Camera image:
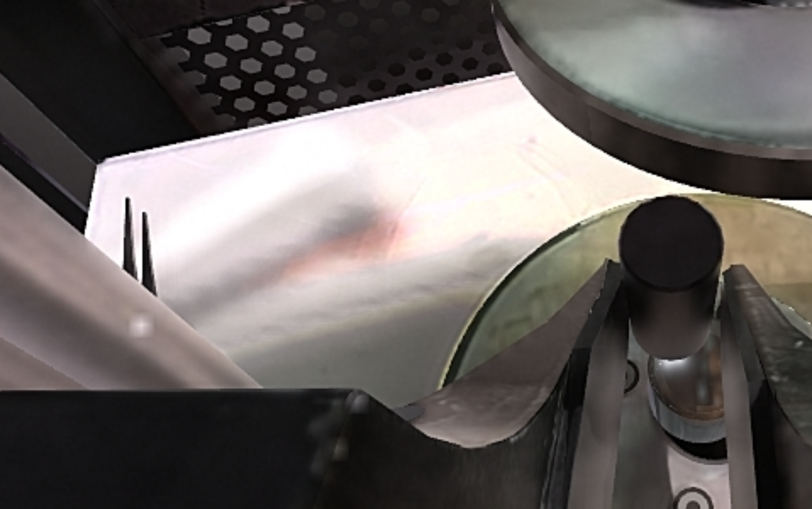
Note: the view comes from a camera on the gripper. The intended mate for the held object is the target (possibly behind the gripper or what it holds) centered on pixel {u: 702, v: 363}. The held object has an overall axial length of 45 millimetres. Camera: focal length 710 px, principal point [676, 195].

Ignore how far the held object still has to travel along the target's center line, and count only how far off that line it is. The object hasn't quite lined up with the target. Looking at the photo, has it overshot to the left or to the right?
It has overshot to the left.
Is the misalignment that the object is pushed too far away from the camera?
Yes
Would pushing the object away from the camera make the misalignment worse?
Yes
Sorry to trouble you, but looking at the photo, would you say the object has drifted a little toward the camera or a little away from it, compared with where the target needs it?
away
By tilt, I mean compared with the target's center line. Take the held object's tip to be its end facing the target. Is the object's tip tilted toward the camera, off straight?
No.
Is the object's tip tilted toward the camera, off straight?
No.
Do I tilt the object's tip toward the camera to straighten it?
Yes.
